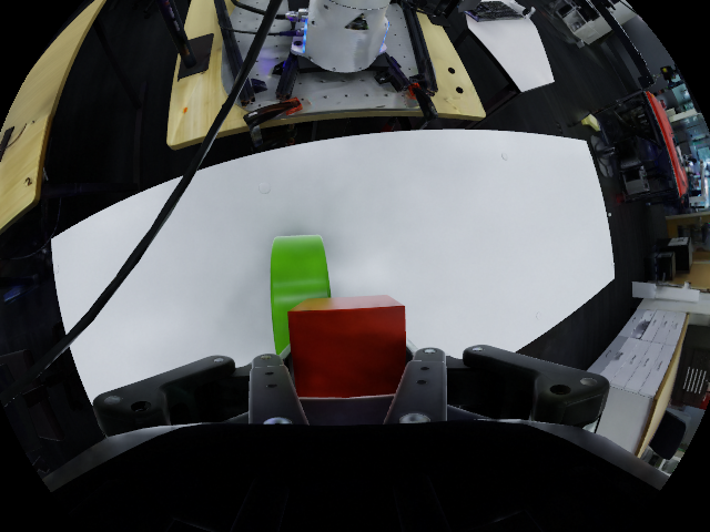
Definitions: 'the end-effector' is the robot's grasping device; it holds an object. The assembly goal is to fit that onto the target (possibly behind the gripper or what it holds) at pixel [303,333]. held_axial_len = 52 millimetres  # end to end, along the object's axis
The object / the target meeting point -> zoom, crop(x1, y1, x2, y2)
crop(180, 160, 440, 420)
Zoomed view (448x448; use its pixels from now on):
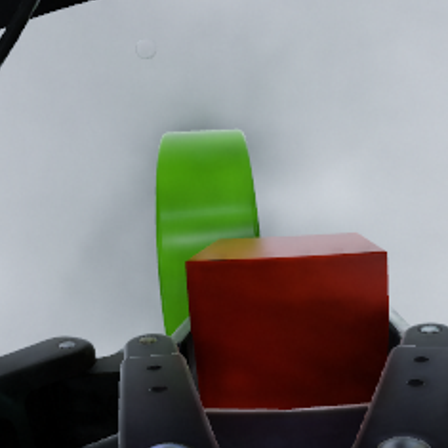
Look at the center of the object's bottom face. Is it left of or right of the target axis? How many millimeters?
Right, 28 mm
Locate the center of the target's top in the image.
(213, 299)
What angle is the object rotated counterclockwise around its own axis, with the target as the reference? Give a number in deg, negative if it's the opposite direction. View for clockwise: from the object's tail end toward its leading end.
-1
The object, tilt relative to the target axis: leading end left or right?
Right
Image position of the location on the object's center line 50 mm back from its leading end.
(290, 351)
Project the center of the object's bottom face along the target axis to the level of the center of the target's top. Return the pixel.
(285, 297)
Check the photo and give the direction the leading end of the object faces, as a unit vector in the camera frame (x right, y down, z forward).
[-0.02, 0.02, 1.00]
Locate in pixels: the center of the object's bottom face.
(290, 304)
